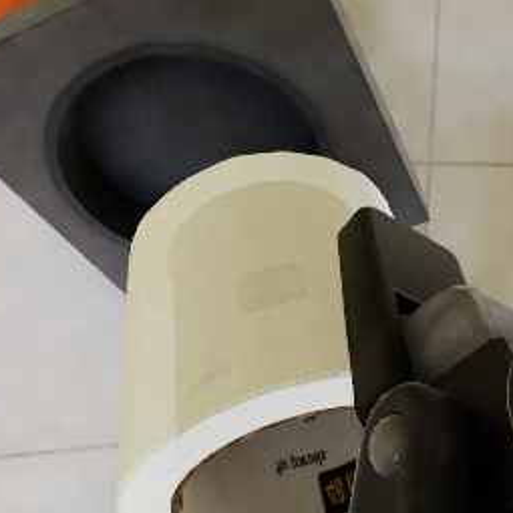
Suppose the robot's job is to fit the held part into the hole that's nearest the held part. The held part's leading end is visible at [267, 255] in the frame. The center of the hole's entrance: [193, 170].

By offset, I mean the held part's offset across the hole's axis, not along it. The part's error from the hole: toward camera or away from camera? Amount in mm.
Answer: Away from camera, 8.3 mm.
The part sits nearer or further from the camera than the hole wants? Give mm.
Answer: Further, 8.3 mm.
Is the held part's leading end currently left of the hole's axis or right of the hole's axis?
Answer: right
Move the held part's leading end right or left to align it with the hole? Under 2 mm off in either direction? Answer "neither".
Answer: left
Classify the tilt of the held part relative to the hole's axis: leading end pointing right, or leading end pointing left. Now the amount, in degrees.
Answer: left, 10 deg
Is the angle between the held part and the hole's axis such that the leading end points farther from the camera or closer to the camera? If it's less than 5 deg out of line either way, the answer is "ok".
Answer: ok
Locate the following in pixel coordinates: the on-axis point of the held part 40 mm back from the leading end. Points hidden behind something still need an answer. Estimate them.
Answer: [302, 430]
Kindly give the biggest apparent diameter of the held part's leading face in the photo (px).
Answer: 266 px
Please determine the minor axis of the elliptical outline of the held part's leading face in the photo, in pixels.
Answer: 180 px
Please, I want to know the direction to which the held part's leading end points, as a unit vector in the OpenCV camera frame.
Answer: [-0.23, -0.60, 0.76]
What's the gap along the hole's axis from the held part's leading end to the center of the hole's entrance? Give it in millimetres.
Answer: 16.6 mm
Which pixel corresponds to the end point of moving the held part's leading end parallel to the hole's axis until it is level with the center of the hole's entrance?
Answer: [269, 204]
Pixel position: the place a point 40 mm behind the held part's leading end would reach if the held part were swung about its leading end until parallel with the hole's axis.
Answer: [261, 437]
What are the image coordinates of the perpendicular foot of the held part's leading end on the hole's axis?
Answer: [183, 220]
